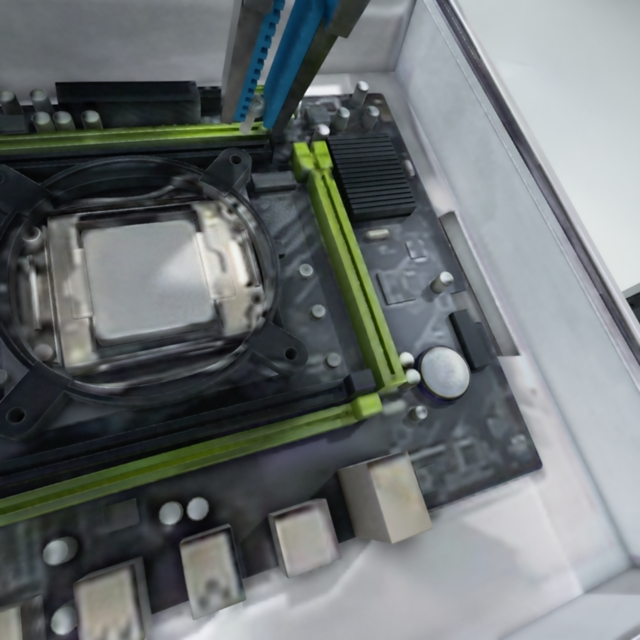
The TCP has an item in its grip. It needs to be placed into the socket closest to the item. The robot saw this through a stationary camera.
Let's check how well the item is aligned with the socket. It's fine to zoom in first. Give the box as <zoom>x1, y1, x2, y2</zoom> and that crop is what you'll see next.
<zoom>190, 80, 300, 190</zoom>
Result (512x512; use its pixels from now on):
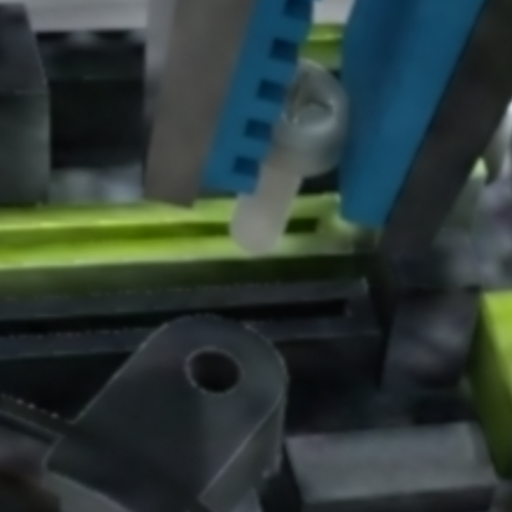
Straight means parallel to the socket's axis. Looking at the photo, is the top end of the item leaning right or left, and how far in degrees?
Right, 8°
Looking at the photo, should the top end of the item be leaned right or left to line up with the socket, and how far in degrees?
Left, 8°
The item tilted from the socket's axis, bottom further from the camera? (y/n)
Yes
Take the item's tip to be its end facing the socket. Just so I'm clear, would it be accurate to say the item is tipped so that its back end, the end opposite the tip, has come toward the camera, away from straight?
Yes
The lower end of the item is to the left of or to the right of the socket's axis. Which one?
Right
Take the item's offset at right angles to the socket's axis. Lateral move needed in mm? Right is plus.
-2.0 mm
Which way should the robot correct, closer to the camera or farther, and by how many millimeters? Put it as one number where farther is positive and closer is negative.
-2.5 mm
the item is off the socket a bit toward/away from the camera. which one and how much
away, 2.5 mm
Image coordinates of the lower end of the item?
[253, 236]
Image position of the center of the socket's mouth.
[214, 370]
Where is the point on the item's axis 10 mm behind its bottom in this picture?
[282, 147]
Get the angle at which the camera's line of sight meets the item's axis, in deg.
40
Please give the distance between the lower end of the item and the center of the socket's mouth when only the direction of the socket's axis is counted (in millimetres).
12.7
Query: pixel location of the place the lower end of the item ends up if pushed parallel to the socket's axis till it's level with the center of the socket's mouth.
[241, 351]
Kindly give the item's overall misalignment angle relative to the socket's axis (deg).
9
